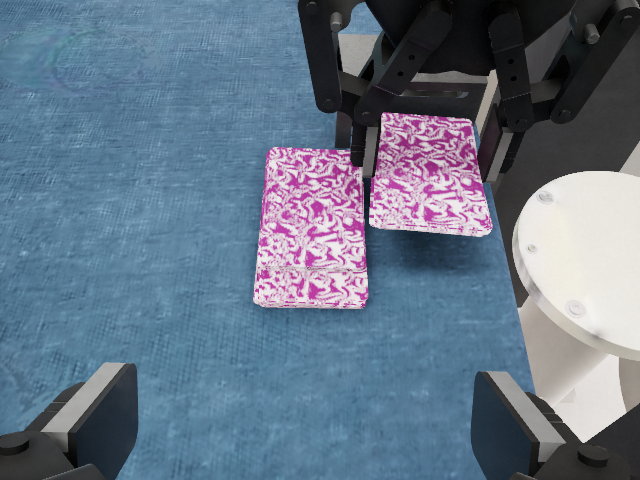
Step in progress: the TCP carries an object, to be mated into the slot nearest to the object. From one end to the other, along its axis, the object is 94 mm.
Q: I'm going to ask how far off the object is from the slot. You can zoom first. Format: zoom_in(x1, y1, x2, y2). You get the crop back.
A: zoom_in(290, 30, 580, 320)
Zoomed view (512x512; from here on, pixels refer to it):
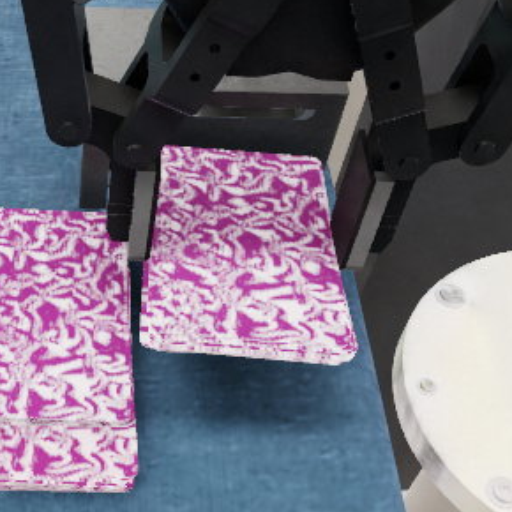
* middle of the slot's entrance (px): (213, 110)
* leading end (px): (229, 152)
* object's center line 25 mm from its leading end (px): (234, 200)
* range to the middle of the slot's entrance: 35.3 cm
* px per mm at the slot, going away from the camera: 2.3
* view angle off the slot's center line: 41 degrees
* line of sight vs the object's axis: 37 degrees
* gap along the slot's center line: 9.0 mm
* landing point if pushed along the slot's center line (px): (227, 134)
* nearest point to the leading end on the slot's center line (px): (216, 129)

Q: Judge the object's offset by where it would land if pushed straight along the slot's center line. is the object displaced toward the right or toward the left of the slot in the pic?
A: toward the right

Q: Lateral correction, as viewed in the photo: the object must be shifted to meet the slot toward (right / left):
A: Left

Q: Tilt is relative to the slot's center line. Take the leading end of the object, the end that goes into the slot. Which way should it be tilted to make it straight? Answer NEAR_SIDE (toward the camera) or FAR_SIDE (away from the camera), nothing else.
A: NEAR_SIDE

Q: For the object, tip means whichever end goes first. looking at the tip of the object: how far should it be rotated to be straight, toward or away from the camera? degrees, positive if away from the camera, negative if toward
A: -7°

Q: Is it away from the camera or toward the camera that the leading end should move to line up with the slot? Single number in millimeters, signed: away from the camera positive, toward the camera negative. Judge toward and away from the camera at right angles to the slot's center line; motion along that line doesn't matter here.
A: -11.3

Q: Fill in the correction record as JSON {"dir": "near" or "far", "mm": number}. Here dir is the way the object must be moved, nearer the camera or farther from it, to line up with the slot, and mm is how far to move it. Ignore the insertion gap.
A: {"dir": "near", "mm": 11.3}

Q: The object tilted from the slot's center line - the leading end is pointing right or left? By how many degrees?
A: 0 degrees
